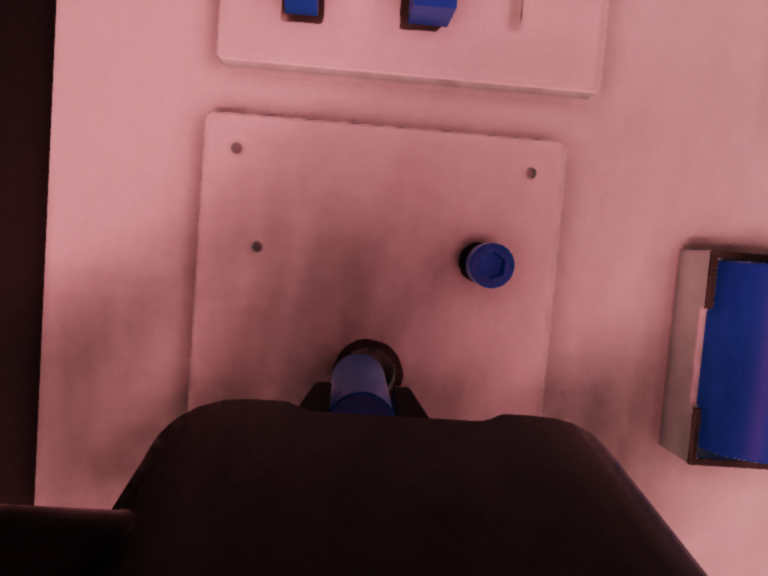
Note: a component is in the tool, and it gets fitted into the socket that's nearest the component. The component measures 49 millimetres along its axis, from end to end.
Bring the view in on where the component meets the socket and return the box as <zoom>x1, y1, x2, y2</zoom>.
<zoom>300, 290, 450, 440</zoom>
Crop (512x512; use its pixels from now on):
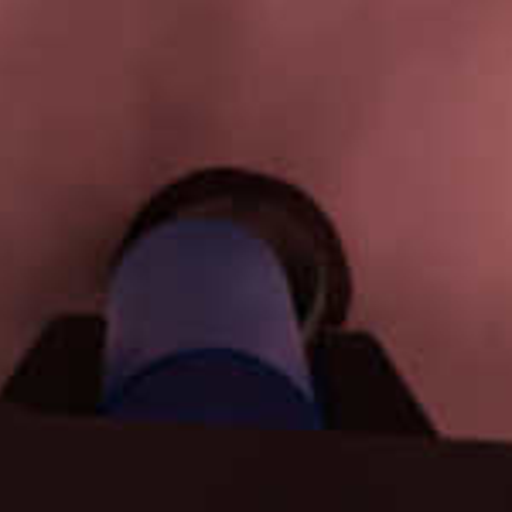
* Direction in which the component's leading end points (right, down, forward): [-0.05, -0.09, 1.00]
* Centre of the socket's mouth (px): (232, 288)

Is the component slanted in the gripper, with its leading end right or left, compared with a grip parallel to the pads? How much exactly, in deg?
Right, 1°
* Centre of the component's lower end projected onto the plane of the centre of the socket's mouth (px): (198, 289)
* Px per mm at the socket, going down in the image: 10.8

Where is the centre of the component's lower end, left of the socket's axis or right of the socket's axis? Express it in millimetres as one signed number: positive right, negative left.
-3.1
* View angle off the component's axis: 13°
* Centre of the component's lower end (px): (199, 302)
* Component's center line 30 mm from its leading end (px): (203, 389)
